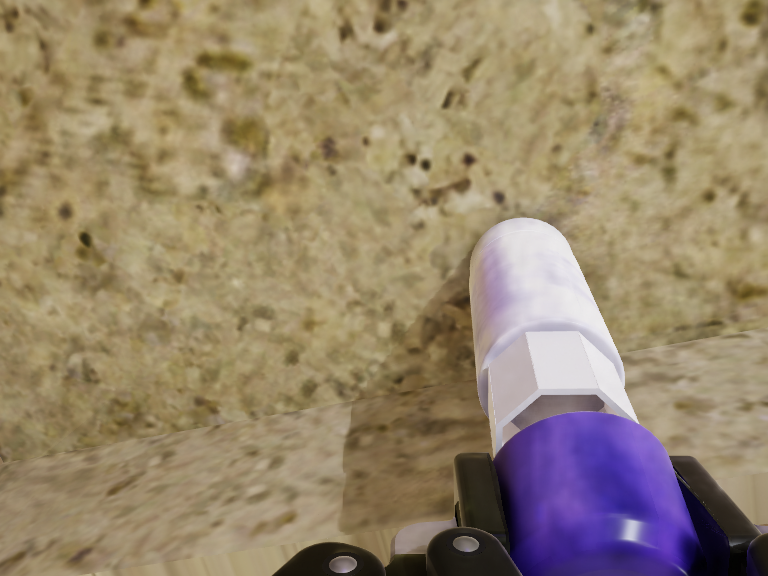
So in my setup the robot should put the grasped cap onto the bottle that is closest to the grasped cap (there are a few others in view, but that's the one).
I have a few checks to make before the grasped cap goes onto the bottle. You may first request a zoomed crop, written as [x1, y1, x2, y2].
[360, 256, 680, 576]
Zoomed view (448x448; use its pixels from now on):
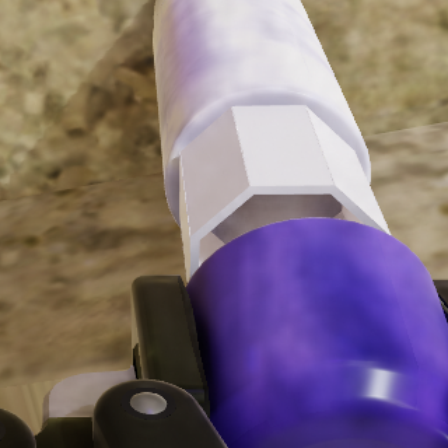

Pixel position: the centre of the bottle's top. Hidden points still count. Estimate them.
(289, 270)

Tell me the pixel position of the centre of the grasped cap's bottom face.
(303, 307)

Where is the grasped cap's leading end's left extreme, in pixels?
(180, 332)

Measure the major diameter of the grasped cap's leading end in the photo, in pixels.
256 px

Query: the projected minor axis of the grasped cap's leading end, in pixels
178 px

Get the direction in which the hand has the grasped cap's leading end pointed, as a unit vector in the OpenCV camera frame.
[0.03, -0.53, 0.85]

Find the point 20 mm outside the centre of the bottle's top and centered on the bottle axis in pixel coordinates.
(311, 355)

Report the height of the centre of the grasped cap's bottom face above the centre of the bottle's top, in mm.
7.1 mm

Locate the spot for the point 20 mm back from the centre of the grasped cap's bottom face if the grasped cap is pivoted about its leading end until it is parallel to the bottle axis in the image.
(327, 401)

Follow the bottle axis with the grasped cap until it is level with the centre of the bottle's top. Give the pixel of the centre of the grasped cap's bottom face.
(295, 279)

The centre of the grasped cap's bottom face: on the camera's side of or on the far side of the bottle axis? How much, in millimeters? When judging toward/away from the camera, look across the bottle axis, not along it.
Far side, 1.8 mm

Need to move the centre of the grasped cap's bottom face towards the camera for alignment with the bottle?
Yes

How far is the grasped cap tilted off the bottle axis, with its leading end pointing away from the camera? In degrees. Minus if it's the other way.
-10

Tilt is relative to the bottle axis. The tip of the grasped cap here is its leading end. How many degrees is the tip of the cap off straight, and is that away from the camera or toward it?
10°, toward the camera

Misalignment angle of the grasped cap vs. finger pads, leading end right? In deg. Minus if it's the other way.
0

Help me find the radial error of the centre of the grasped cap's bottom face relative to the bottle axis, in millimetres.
1.8 mm
